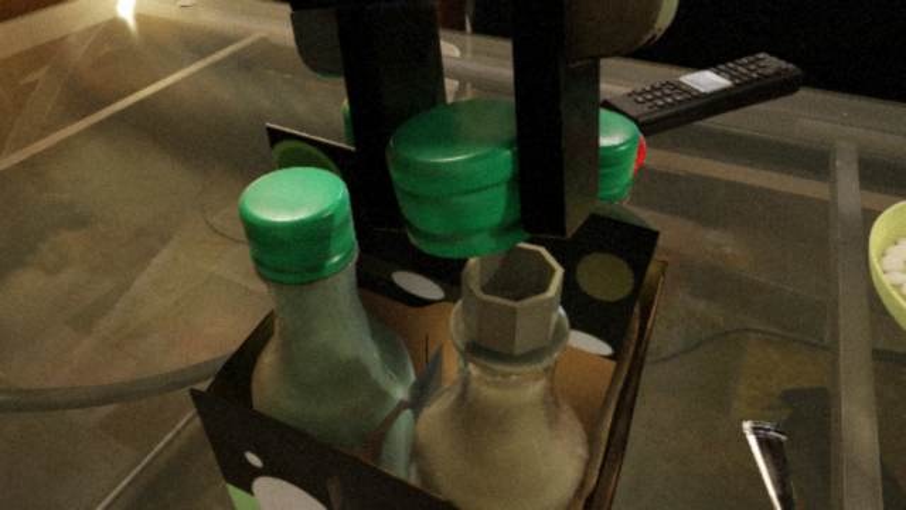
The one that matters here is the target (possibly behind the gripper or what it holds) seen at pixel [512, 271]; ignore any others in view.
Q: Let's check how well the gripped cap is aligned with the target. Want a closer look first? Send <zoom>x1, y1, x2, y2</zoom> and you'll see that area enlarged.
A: <zoom>260, 120, 610, 470</zoom>
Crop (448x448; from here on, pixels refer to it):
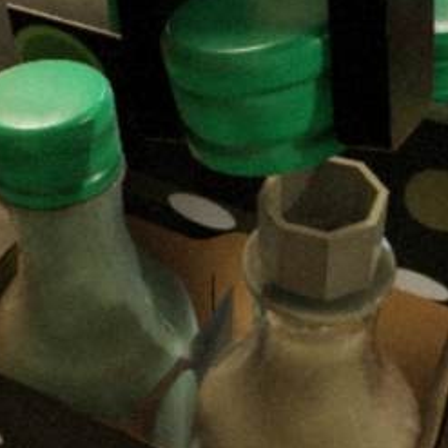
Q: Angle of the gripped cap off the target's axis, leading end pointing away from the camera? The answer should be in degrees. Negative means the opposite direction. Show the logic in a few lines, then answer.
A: Leading end at (278, 123)
10 mm back along its center line: (264, 59)
If it were straight, that would be at (279, 60)
The difference has a component of 2.6 px away from the camera
At about 4.1 px/mm, that's 2.6 / 4.1 = 0.6 mm
Its top leans asin(0.6 / 10) = 3° that way, so its leading end points toward the camera
=> -3
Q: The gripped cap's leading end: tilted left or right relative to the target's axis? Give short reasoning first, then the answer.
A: Leading end at (278, 123)
10 mm back along its center line: (264, 59)
If it were straight, that would be at (279, 60)
The difference has a component of 15.6 px left
At about 7.74 px/mm, that's 15.6 / 7.74 = 2.0 mm
Its top leans asin(2.0 / 10) = 12° that way, so its leading end points right
=> Right
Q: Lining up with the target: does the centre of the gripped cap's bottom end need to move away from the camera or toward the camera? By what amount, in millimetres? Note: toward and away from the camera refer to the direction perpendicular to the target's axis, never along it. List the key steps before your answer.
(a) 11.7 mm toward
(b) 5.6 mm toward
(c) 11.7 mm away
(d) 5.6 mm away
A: Leading end at (278, 123), target at (322, 192)
Gap along the axis ≈ 17.2 mm
Pushed straight on, it lands at (277, 215)
Its miss has a component of 24.4 px toward the camera
Scale that way ≈ 4.36 px/mm
Offset = 24.4 / 4.36 = 5.6 mm
=> d
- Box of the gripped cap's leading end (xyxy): [189, 76, 371, 179]
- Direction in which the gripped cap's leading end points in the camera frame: [0.21, 0.80, 0.56]
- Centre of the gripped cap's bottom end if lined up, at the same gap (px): (328, 102)
